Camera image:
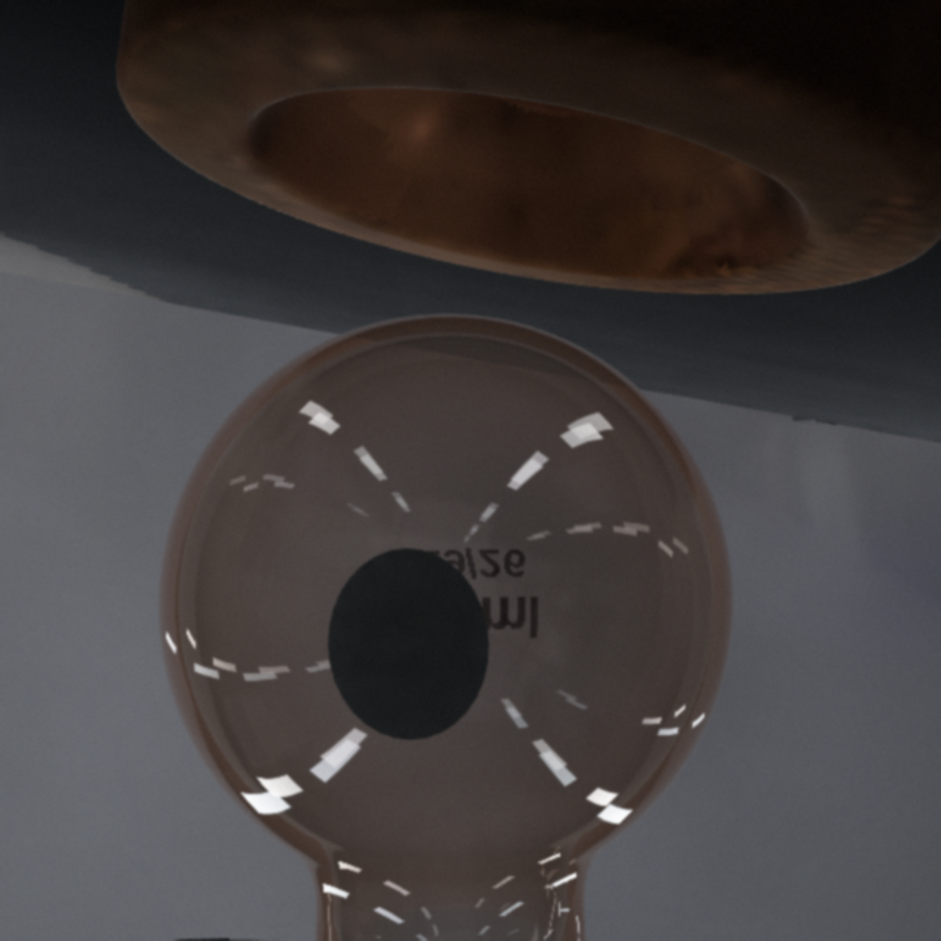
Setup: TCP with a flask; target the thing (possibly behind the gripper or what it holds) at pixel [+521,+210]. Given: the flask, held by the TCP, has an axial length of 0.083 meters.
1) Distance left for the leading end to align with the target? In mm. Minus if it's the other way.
-5.4
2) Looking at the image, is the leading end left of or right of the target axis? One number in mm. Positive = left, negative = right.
5.4
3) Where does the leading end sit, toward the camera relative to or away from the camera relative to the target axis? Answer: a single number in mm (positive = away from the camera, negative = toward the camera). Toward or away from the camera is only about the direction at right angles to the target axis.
-6.9
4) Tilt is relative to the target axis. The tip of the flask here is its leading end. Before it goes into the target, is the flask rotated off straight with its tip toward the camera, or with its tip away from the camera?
It's rotated with its tip away from the camera.
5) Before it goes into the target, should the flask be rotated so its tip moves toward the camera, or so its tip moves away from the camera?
It should be rotated so its tip moves toward the camera.
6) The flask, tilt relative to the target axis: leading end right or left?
left
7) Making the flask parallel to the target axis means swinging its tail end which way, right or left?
left
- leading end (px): (446, 327)
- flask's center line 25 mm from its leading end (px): (448, 587)
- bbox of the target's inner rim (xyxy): [245, 93, 807, 276]
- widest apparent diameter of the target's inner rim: 569 px
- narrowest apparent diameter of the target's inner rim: 156 px
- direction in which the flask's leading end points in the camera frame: [-0.01, -0.99, 0.14]
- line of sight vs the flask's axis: 72 degrees
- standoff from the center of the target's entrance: 14.1 mm
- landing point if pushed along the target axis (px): (471, 182)
